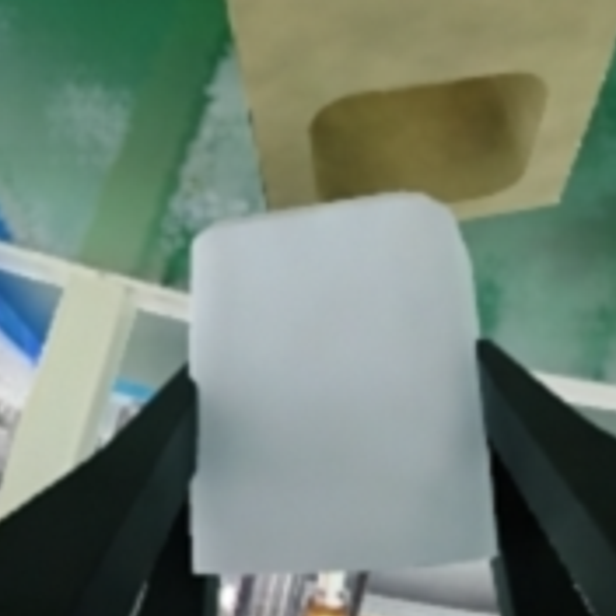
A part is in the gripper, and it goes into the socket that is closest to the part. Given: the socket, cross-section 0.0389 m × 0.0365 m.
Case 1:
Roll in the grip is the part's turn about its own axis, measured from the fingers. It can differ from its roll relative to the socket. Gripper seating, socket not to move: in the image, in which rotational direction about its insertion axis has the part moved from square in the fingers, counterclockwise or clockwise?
Counterclockwise
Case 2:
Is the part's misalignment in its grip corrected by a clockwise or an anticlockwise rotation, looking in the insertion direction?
Clockwise
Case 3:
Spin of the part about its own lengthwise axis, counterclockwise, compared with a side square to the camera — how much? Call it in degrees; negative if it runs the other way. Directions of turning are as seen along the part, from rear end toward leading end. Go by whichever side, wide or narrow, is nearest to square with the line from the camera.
+15
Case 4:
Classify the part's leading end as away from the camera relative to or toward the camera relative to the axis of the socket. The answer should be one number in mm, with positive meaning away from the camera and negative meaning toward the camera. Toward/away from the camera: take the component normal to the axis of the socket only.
-5.1
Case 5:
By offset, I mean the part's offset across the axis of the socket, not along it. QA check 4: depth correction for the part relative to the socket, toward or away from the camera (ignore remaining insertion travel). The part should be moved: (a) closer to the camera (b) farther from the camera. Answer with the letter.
b
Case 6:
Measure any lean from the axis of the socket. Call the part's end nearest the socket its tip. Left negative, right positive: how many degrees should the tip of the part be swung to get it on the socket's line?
-8°
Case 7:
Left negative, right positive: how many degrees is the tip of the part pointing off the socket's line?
8°
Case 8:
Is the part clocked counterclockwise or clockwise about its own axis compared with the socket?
Counterclockwise
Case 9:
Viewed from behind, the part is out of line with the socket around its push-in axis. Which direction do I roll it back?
Clockwise
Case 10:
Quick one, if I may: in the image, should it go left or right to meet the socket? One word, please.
right
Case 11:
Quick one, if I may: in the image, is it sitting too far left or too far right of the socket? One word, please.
left
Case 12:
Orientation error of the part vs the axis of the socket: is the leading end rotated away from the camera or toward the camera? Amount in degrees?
Toward, 5 deg
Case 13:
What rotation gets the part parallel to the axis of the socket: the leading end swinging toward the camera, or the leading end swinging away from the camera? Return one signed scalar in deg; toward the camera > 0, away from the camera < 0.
-5
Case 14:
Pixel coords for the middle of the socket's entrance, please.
[427, 152]
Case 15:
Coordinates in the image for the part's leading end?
[338, 246]
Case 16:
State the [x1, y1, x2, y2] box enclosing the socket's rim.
[309, 73, 548, 217]
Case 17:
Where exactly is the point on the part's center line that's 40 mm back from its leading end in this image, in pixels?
[354, 514]
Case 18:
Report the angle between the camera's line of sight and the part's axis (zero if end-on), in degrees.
68 deg
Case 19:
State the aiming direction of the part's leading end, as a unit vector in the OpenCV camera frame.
[-0.07, -0.88, 0.47]
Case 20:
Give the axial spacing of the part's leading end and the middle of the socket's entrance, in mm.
16.4 mm
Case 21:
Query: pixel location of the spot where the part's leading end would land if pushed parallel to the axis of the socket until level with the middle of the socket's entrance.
[322, 158]
